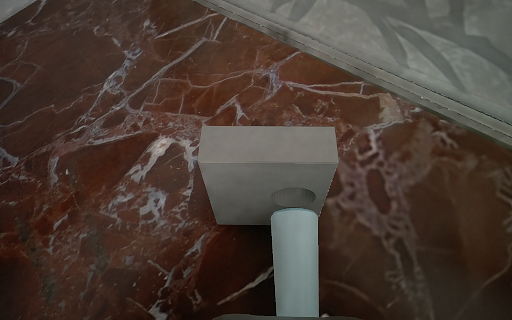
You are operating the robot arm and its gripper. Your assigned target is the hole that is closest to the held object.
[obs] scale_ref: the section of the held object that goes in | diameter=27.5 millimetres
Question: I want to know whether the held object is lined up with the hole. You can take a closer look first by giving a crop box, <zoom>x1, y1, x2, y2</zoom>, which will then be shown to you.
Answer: <zoom>190, 100, 410, 320</zoom>
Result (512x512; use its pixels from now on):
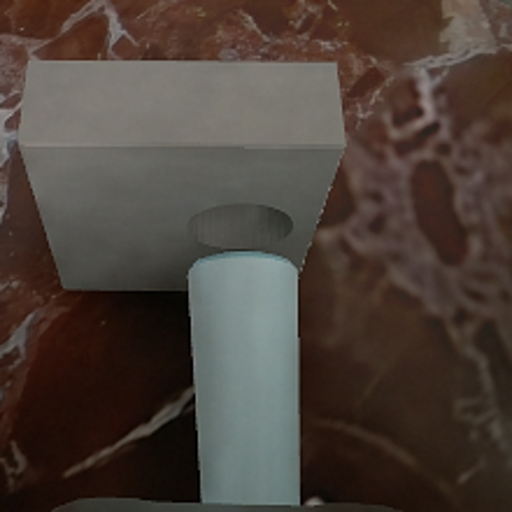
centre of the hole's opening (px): x=239, y=227
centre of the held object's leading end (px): x=242, y=262
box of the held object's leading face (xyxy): [192, 246, 292, 276]
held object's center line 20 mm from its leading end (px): x=244, y=340
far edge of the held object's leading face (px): x=242, y=276
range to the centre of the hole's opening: 22.1 cm
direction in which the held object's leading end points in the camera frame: [0.01, -0.90, 0.44]
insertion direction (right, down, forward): [0.02, -0.85, 0.52]
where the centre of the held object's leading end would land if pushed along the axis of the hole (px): x=240, y=217
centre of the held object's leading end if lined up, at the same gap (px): x=241, y=271
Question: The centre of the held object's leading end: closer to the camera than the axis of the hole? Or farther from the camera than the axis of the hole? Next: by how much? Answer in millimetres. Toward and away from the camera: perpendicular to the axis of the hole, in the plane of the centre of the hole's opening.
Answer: 6.0 mm closer
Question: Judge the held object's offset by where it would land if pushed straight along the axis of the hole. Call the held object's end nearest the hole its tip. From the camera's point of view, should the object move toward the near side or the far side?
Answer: Toward the far side.
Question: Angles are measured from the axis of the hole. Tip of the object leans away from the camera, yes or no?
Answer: No
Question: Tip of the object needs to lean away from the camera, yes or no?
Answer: Yes
